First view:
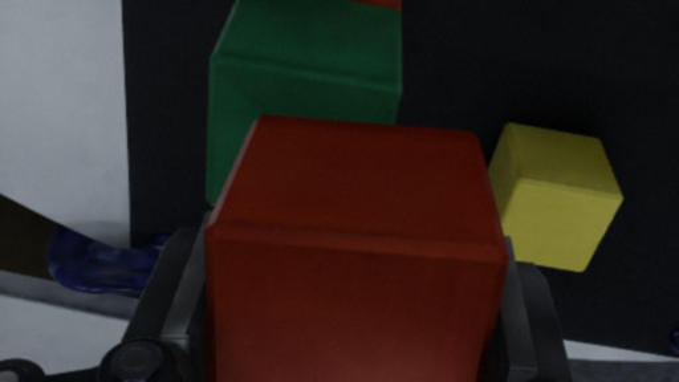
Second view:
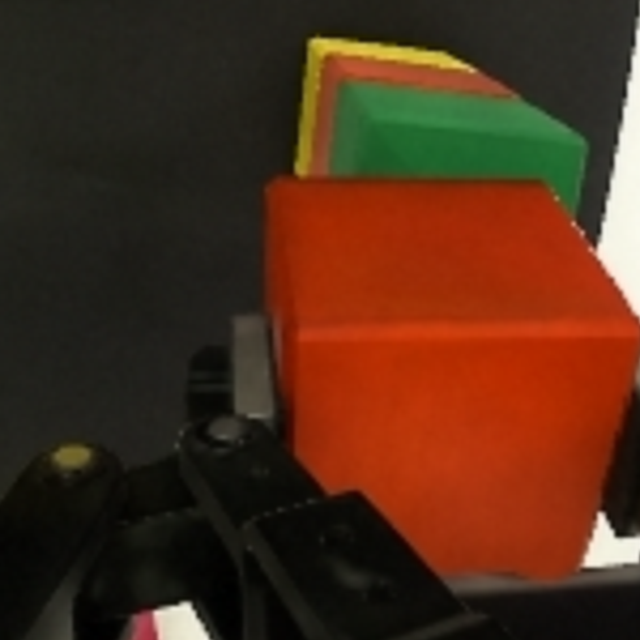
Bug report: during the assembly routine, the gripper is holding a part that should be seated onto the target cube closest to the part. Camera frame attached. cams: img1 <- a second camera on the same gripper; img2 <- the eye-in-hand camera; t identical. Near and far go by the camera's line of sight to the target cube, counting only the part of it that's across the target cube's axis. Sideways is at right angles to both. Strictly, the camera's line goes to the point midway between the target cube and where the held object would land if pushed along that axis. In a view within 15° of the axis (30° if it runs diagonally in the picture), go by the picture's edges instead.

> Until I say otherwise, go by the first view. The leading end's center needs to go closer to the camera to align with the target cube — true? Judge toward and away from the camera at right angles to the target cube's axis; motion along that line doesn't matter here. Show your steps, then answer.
The first view: leading end at (358, 217), target cube at (296, 152)
The second view: leading end at (401, 299), target cube at (464, 239)
Let g be the gap along the axis, d the offset away from the first view's camera, and s the offset to the right in the first view
s ≈ 18.0 mm
In the first view it looks 12.0 mm out along the axis: 0.58 g + 0.81 d - 0.07 s = 12.0
In the second view it looks 1.9 mm out along the axis: 0.37 g - 0.68 d - 0.63 s = 1.9
Solving: g = 28.4 mm, d = -4.0 mm
Answer: no
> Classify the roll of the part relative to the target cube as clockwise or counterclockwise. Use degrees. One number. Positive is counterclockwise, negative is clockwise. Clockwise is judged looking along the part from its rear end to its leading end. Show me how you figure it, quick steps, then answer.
Across its leading end, its midline runs from (255, 208) to (461, 225)
Matched to the target cube, that would run from (256, 200) to (460, 233)
So it's rolled about 5° counterclockwise
Answer: 5
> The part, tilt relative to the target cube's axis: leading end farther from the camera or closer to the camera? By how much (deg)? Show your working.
If it were straight, the part would be seen about 40° from end-on
It's seen about 30° from end-on
Its rear end leans 40 - 30 = 10° closer to the camera, so its leading end points farther from the camera
Answer: farther, 10 deg
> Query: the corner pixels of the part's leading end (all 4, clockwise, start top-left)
(256, 112), (477, 129), (447, 309), (255, 292)
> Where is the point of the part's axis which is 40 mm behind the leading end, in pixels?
(350, 324)
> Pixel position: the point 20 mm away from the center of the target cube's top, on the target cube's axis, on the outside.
(286, 197)
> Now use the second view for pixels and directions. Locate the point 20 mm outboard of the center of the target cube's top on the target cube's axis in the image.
(487, 270)
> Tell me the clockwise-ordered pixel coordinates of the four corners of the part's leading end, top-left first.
(267, 174), (547, 177), (511, 406), (265, 411)
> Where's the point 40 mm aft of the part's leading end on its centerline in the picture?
(440, 434)
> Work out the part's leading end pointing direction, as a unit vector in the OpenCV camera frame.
[0.00, -0.55, 0.84]
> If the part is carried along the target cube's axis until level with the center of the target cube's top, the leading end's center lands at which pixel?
(378, 251)
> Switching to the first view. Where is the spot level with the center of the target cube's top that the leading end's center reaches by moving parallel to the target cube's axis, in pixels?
(363, 149)
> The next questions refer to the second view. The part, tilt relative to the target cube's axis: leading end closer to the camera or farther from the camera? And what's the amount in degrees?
closer, 8 deg
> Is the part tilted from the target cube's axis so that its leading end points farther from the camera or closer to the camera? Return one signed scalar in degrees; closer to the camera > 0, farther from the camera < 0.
8
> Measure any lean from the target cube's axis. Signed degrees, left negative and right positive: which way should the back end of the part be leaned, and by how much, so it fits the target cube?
+5°
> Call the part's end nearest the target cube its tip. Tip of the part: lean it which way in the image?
Left
